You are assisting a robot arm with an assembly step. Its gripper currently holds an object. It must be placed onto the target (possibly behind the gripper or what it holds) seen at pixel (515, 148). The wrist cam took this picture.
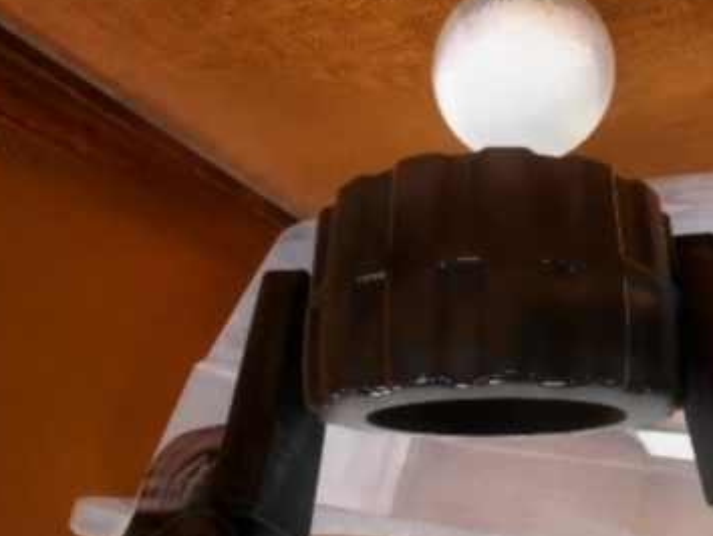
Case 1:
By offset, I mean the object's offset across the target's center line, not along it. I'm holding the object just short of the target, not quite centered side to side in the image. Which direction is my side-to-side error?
Leftward.
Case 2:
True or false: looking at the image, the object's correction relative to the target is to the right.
True
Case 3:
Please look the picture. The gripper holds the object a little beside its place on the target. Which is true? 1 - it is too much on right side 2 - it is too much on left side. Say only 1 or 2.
2
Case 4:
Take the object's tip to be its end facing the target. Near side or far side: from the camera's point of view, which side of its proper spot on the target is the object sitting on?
Far side
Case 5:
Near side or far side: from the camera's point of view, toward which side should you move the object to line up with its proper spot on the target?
Near side
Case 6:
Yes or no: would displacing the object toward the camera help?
Yes
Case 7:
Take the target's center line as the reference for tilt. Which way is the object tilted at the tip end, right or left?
Left
